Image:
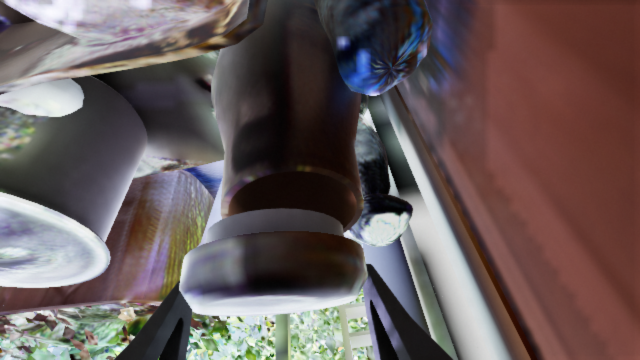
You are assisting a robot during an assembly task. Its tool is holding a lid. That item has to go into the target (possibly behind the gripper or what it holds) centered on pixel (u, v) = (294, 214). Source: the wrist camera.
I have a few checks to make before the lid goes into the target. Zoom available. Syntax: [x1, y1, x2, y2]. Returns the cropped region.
[60, 60, 360, 360]
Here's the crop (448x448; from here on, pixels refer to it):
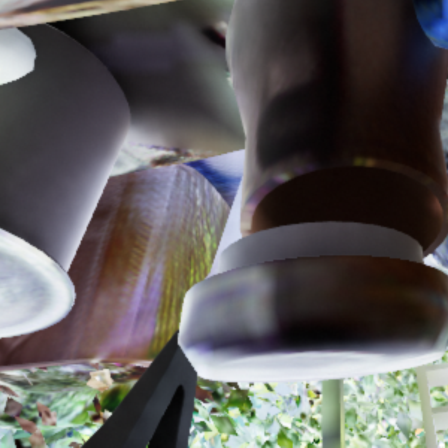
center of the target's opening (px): (349, 230)
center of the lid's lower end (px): (324, 263)
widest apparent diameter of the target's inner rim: 191 px
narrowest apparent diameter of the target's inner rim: 110 px
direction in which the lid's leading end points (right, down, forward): [-0.09, -0.86, 0.50]
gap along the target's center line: 18.9 mm
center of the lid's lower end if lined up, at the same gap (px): (351, 275)
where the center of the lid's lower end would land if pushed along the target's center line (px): (324, 217)

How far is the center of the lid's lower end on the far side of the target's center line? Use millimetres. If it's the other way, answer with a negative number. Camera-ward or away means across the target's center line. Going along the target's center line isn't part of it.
-8.9

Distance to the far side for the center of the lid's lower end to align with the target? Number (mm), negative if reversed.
8.9

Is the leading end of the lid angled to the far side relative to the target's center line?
no

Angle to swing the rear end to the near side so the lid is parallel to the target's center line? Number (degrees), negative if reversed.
11
